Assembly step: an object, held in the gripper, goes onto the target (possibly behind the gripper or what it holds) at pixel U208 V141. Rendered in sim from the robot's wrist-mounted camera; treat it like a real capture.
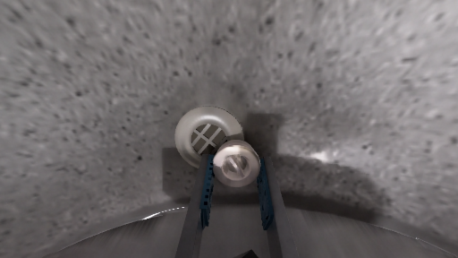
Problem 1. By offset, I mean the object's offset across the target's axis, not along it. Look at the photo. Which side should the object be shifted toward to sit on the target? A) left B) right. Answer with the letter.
A
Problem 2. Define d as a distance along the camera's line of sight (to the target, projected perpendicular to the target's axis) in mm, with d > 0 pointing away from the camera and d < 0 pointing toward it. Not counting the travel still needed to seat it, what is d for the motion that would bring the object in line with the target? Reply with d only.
-8.9
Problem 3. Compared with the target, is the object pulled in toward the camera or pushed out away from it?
Pushed out
